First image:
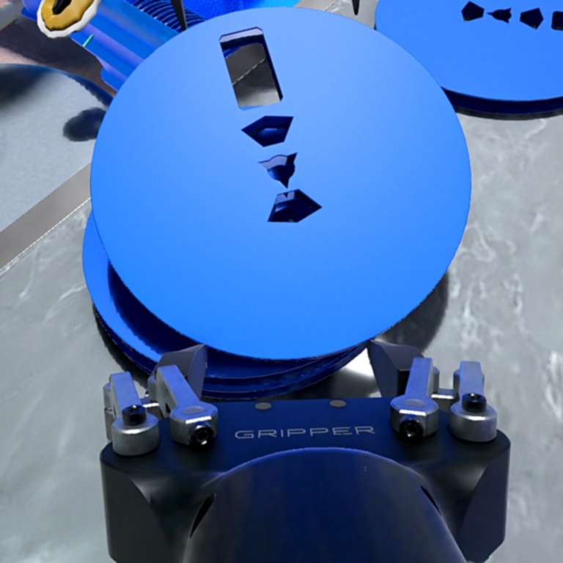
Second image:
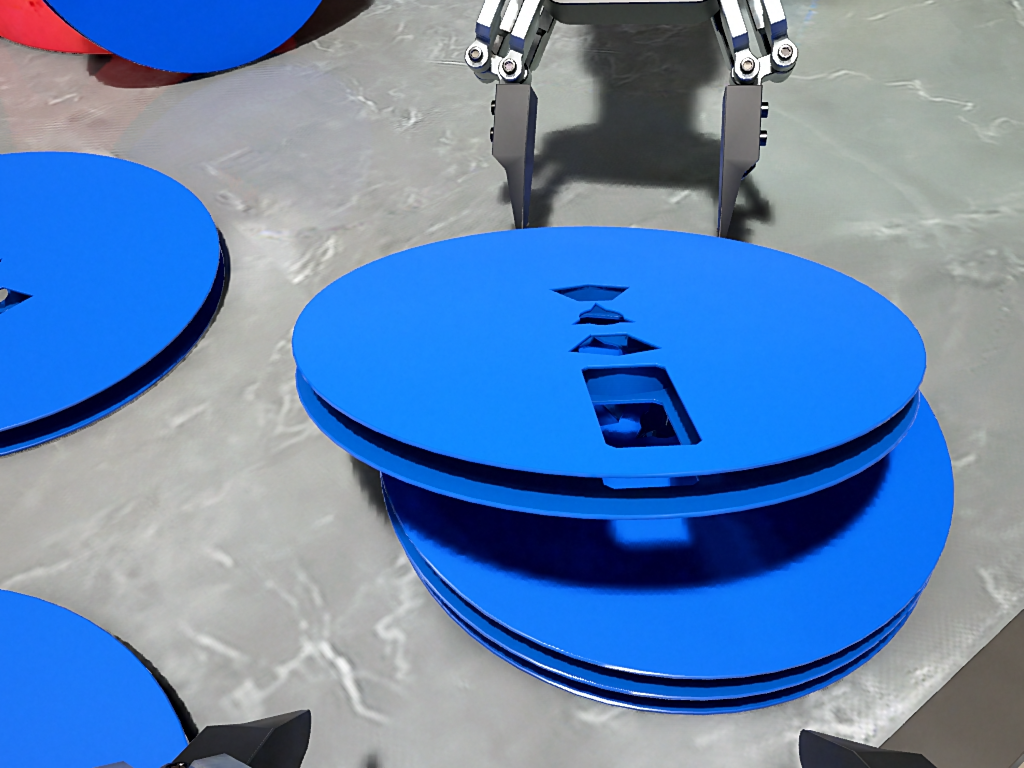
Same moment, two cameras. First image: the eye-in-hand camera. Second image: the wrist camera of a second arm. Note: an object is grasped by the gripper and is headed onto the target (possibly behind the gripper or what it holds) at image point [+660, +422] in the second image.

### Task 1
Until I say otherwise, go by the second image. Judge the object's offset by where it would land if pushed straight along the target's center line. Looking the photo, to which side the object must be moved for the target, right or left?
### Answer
Right
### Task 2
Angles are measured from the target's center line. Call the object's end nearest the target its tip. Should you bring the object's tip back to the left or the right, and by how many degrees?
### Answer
The left, 5°
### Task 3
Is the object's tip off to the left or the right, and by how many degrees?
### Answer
The right, 5°
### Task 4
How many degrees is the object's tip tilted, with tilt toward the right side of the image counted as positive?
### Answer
5°
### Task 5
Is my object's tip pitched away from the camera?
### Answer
No.
